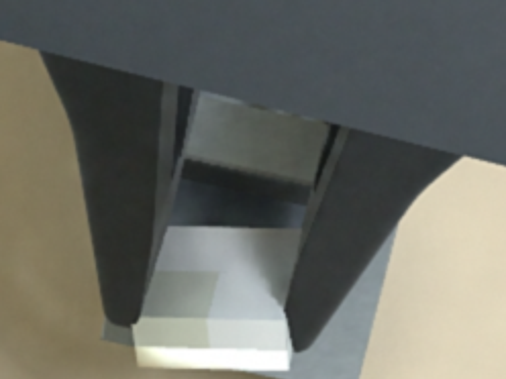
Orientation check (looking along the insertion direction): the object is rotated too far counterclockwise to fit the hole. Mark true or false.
True

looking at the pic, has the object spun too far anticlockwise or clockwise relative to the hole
anticlockwise

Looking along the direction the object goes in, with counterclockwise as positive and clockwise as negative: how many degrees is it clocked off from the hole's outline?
14.0°

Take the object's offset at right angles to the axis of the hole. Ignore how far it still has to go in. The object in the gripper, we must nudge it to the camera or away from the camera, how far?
Away from the camera, 8 mm.

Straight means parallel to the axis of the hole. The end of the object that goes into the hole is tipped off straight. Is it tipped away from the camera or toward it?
away

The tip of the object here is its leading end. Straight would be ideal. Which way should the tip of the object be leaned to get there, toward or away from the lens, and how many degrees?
Toward the lens, 2.8°

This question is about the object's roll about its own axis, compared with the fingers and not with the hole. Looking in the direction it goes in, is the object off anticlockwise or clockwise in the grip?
anticlockwise

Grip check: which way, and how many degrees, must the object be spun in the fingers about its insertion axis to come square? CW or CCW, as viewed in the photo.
CW 15.8°
